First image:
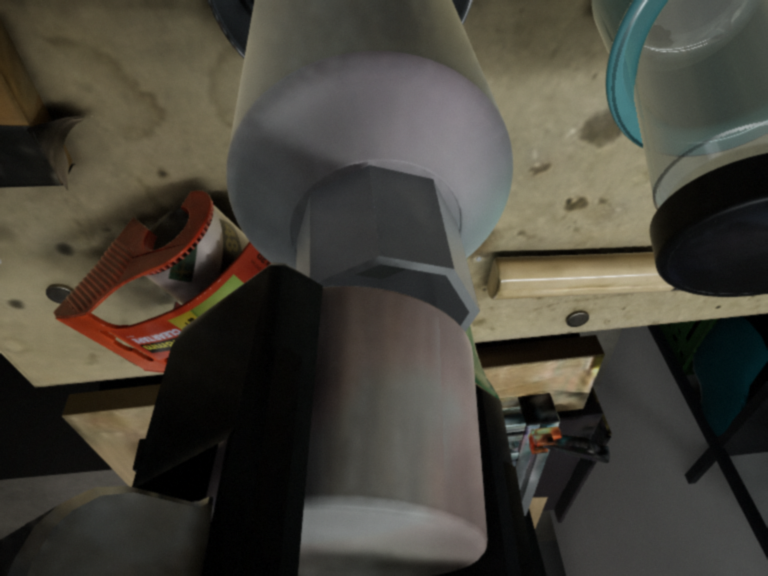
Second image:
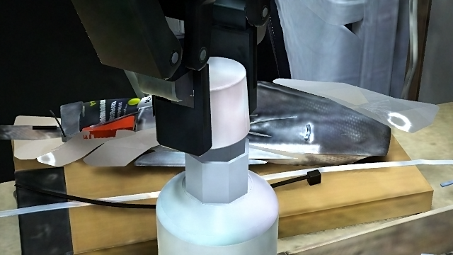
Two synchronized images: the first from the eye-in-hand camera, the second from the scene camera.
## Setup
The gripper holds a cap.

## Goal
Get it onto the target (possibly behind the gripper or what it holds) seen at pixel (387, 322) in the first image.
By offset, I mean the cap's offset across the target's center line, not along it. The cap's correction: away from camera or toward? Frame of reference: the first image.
Toward the camera.
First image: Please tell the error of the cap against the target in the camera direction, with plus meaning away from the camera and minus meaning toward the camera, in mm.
+1.5 mm
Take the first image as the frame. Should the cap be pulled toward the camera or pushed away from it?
pulled
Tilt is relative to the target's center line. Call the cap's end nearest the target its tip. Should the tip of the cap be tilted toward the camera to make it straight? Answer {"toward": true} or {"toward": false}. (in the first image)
{"toward": false}
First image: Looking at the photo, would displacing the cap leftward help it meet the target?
No
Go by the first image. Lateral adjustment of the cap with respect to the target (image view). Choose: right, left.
Right
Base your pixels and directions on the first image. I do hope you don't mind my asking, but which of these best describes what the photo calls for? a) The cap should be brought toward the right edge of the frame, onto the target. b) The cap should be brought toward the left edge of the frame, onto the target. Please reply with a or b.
a
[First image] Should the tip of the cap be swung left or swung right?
It should be swung left.
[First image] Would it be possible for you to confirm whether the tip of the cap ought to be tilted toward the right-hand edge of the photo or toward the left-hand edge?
It ought to be tilted toward the left-hand edge.
